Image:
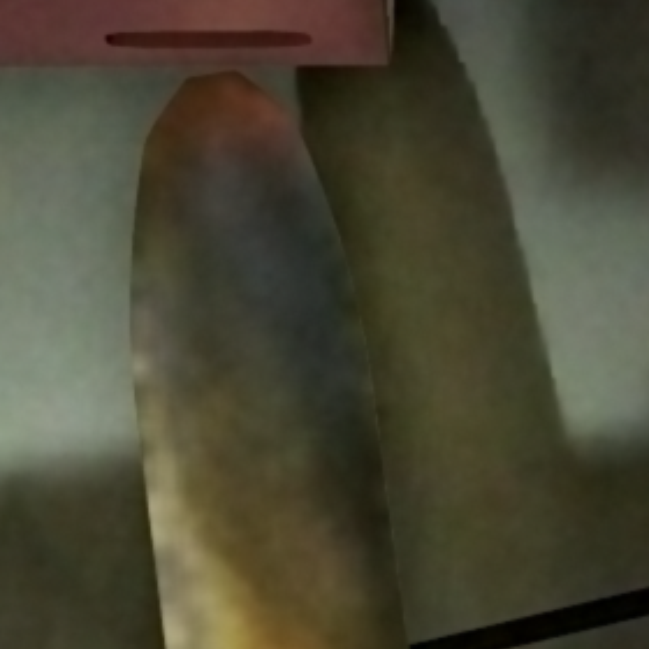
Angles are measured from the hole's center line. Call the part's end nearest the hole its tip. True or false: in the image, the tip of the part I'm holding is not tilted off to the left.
False

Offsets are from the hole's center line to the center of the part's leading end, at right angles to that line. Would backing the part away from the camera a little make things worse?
Yes

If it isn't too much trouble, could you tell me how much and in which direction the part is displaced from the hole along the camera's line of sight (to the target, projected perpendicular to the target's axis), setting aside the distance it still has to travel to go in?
3 mm away from the camera

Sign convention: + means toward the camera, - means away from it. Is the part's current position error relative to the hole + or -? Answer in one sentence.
The error is -.

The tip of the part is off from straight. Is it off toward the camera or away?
toward

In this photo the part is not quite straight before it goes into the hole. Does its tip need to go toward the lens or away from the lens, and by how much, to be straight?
Away from the lens, 11°
